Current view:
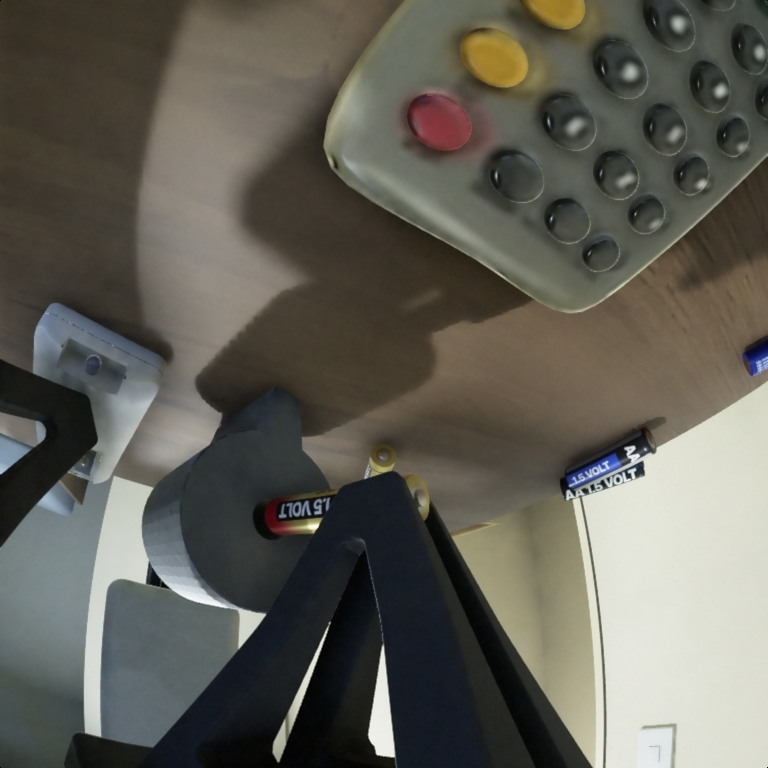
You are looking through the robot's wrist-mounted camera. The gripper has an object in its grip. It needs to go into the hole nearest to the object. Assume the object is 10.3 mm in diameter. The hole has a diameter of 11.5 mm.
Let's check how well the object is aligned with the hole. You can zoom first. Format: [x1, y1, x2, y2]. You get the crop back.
[230, 460, 340, 570]
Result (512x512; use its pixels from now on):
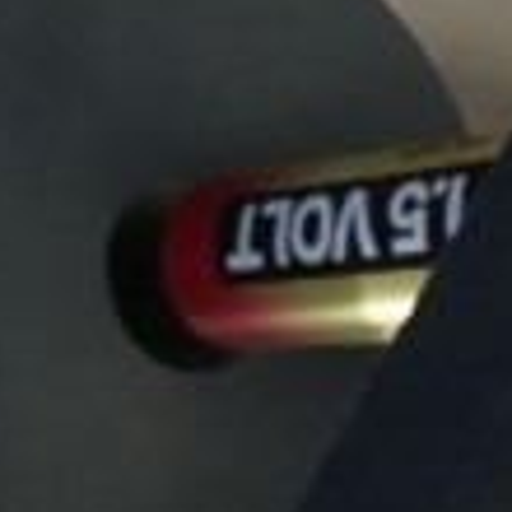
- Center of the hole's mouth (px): [191, 277]
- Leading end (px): [224, 262]
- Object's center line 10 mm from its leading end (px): [342, 250]
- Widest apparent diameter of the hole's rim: 196 px
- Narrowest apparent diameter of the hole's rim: 161 px
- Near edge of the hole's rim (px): [109, 296]
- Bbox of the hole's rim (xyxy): [105, 181, 272, 373]
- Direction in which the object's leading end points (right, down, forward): [-0.83, 0.29, 0.48]
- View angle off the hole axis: 33 deg
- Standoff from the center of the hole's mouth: 1.0 mm
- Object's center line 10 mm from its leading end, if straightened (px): [323, 237]
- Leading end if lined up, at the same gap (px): [200, 275]
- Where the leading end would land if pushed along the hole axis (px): [215, 264]
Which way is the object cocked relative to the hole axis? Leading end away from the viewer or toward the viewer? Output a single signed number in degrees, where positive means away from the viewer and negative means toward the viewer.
-6
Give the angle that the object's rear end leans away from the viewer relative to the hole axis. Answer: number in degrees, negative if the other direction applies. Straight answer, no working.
6
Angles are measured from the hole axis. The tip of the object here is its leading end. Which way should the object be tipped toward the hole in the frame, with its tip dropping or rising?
dropping
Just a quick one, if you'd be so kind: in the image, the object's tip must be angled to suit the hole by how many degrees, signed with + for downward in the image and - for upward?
+6°
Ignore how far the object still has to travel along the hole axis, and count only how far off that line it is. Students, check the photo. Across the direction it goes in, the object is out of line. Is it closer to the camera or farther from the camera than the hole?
Farther
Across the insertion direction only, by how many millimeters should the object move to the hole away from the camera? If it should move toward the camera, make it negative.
-1.9 mm
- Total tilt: 9 deg
